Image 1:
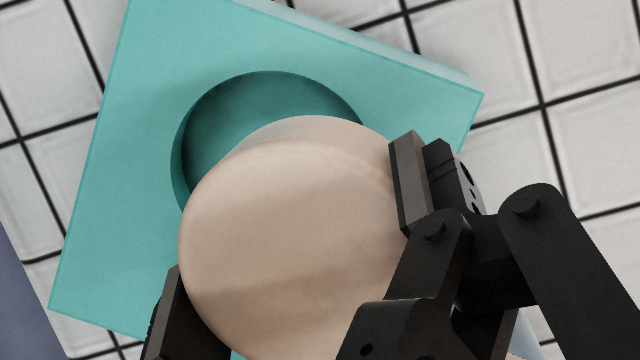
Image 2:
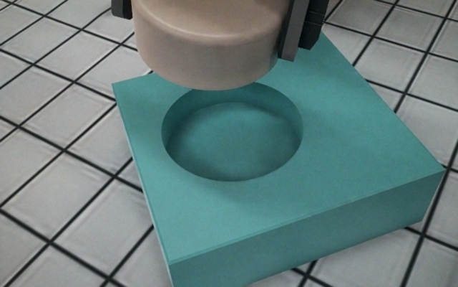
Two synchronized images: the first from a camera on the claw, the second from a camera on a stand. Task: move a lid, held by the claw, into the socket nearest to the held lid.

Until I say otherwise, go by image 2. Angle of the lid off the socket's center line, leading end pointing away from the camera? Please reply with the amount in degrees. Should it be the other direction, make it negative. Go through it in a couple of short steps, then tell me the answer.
Leading end at (209, 37)
10 mm back along its center line: (210, 19)
If it were straight, that would be at (207, 17)
The difference has a component of 1.4 px closer to the camera
At about 1.32 px/mm, that's 1.4 / 1.32 = 1.1 mm
Its back end leans asin(1.1 / 10) = 6° that way, so its leading end points farther from the camera
Answer: 6
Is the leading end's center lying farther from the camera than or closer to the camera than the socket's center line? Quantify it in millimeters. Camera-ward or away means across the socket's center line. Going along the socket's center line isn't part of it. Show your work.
Image 2: leading end at (209, 37), socket at (232, 125)
Image 1: leading end at (319, 227), socket at (272, 173)
Let g be the gap along the axis, d the offset away from image 2's camera, and s the offset to the right in image 2
s ≈ -7.8 mm
In image 2 it looks 38.5 mm out along the axis: 0.71 g + 0.71 d + 0.02 s = 38.5
In image 1 it looks 17.1 mm across the axis (right is positive): 0.96 d - 0.29 s = 17.1
Solving: g = 39.0 mm, d = 15.5 mm
Answer: 15.5 mm farther
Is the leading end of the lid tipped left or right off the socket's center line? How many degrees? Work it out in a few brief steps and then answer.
Leading end at (209, 37)
10 mm back along its center line: (210, 19)
If it were straight, that would be at (207, 17)
The difference has a component of 2.5 px right
At about 2.38 px/mm, that's 2.5 / 2.38 = 1.1 mm
Its back end leans asin(1.1 / 10) = 6° that way, so its leading end points left
Answer: 6° left
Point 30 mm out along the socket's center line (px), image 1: (261, 204)
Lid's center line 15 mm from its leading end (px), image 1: (308, 249)
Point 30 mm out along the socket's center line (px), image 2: (230, 75)
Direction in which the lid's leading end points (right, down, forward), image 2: [-0.08, 0.60, 0.79]
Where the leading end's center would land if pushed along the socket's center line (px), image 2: (214, 104)
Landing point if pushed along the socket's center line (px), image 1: (325, 183)
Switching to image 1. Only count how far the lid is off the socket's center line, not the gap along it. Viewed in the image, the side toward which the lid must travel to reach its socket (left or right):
Left
